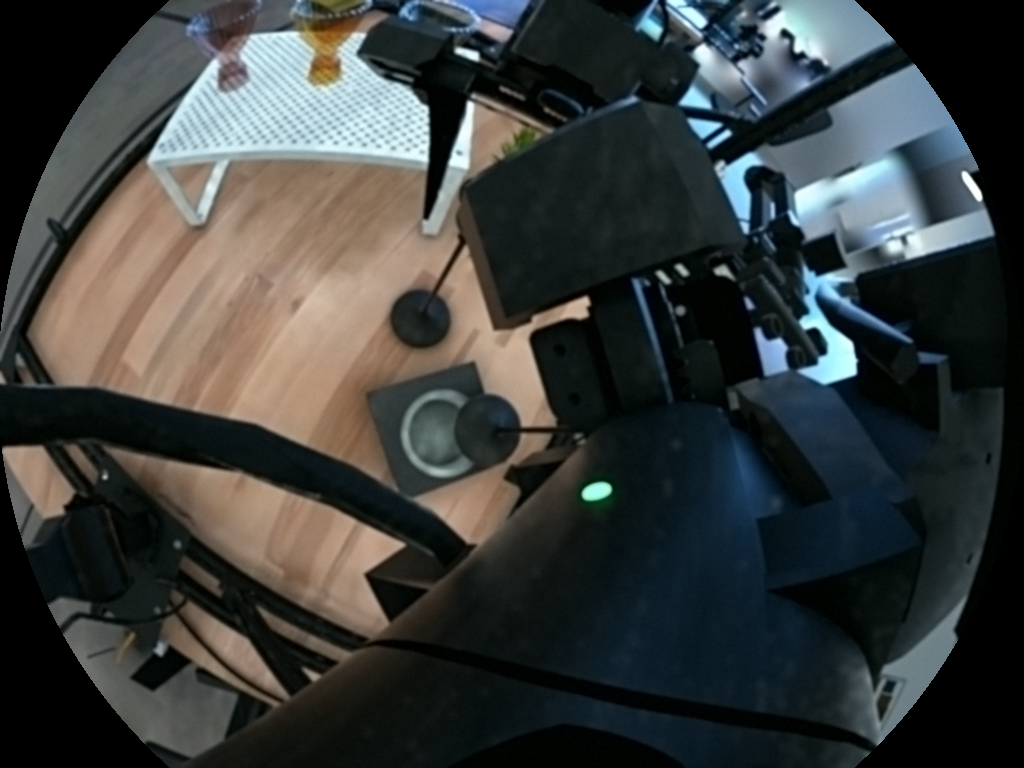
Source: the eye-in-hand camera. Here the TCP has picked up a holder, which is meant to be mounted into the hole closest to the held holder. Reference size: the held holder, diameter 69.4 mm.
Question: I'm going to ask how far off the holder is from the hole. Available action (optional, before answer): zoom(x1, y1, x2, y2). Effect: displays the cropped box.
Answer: zoom(360, 260, 650, 550)
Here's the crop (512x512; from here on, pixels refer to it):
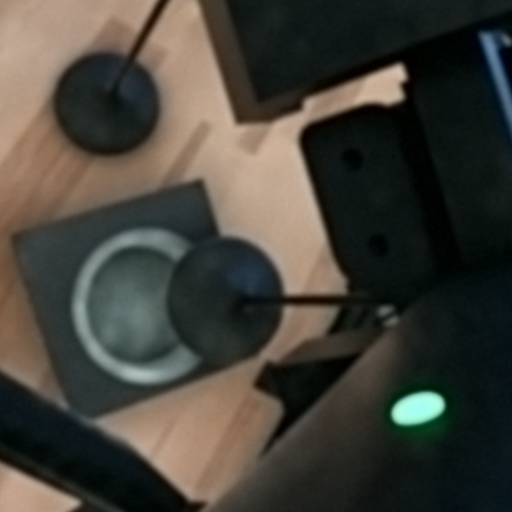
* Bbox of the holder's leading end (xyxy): [164, 236, 282, 363]
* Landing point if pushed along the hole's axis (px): (215, 299)
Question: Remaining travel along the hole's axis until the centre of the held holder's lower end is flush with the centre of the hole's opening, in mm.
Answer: Unclear from nearly end-on: about 1 to 37 mm. A look from the side would settle it.
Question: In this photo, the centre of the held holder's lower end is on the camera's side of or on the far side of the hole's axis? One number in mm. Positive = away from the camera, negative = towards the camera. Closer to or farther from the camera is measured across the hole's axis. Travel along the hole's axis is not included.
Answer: 37.8
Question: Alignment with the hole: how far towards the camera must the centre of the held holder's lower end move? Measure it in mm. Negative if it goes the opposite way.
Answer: 37.8
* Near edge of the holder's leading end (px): (164, 296)
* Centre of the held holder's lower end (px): (225, 300)
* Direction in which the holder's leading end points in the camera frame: [-0.44, 0.11, 0.89]
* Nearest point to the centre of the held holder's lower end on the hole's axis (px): (156, 306)
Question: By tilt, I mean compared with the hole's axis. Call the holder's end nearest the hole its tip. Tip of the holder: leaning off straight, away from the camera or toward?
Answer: Toward
